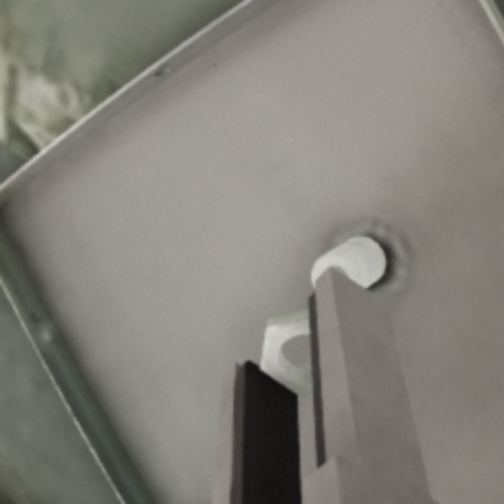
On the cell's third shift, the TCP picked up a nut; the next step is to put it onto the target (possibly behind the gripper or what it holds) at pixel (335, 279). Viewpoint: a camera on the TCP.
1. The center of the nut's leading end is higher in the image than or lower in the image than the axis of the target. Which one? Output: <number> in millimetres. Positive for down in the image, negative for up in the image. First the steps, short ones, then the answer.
Leading end at (310, 347), target at (335, 279)
Gap along the axis ≈ 19.7 mm
Pushed straight on, it lands at (346, 317)
Its miss has a component of 37.6 px down in the image
Scale that way ≈ 4.63 px/mm
Offset = 37.6 / 4.63 = 8.1 mm
So: 8.1
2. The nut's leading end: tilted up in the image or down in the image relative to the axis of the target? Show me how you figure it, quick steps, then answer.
Leading end at (310, 347)
10 mm back along its center line: (304, 381)
If it were straight, that would be at (289, 364)
The difference has a component of 16.4 px down in the image
At about 5.27 px/mm, that's 16.4 / 5.27 = 3.1 mm
Its back end leans asin(3.1 / 10) = 18° that way, so its leading end points up in the image
So: up
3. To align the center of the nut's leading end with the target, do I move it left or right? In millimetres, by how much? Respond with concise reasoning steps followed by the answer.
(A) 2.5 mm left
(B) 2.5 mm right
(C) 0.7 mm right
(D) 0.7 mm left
Leading end at (310, 347), target at (335, 279)
Gap along the axis ≈ 19.7 mm
Pushed straight on, it lands at (346, 317)
Its miss has a component of 11.5 px right
Scale that way ≈ 4.54 px/mm
Offset = 11.5 / 4.54 = 2.5 mm
So: A
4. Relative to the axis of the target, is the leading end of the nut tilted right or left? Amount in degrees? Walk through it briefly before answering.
Leading end at (310, 347)
10 mm back along its center line: (304, 381)
If it were straight, that would be at (289, 364)
The difference has a component of 13.7 px right
At about 5.23 px/mm, that's 13.7 / 5.23 = 2.6 mm
Its back end leans asin(2.6 / 10) = 15° that way, so its leading end points left
So: left, 15°
